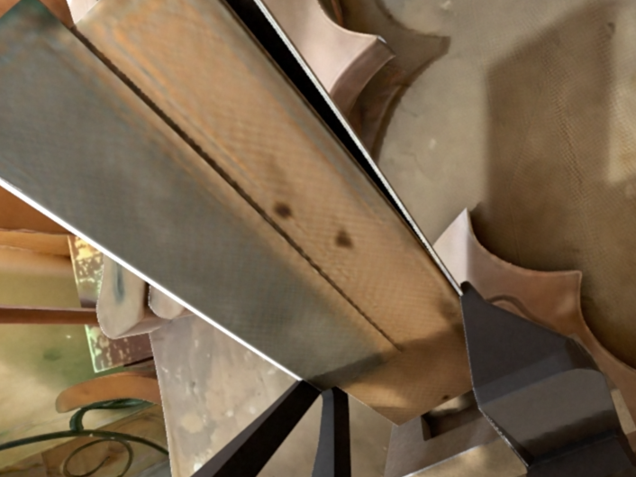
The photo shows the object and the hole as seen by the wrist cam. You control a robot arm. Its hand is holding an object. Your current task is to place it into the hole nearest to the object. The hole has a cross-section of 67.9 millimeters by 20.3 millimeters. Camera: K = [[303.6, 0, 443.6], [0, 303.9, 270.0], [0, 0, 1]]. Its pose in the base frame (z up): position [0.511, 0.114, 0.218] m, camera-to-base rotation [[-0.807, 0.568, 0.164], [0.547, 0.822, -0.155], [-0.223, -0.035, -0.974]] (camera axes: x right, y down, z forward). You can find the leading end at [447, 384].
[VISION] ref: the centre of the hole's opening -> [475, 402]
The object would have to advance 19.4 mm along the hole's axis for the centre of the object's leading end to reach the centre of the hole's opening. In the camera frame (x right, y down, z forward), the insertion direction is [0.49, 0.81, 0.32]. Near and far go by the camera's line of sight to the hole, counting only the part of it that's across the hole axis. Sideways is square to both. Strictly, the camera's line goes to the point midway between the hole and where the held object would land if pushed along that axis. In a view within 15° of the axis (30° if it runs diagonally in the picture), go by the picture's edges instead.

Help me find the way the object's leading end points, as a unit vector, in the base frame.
[0.07, 0.74, -0.67]

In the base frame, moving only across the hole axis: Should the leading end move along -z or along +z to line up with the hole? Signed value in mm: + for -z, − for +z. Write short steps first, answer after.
Move right ≈ 6.1 mm, along [-0.94, -0.05, -0.34]
Move to the far side ≈ 0.3 mm, along [0.32, -0.46, -0.83]
z: 6.1 × -0.34 + 0.3 × -0.83 = -2.3 mm
Answer: +2.3

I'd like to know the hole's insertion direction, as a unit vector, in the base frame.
[0.11, 0.88, -0.45]

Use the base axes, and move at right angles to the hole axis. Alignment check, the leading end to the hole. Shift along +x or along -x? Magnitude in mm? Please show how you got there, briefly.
Move right ≈ 6.1 mm, along [-0.94, -0.05, -0.34]
Move to the far side ≈ 0.3 mm, along [0.32, -0.46, -0.83]
x: 6.1 × -0.94 + 0.3 × 0.32 = -5.6 mm
Answer: 5.6 mm -x

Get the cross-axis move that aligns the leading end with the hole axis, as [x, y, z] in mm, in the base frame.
[-5.6, -0.4, -2.3]

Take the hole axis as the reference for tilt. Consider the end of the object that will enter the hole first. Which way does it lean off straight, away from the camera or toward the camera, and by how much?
Away from the camera, 14°

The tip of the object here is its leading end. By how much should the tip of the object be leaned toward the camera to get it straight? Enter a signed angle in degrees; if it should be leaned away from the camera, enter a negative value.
14°
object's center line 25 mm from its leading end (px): [420, 357]
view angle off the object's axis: 41°
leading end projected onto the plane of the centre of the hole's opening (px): [466, 410]
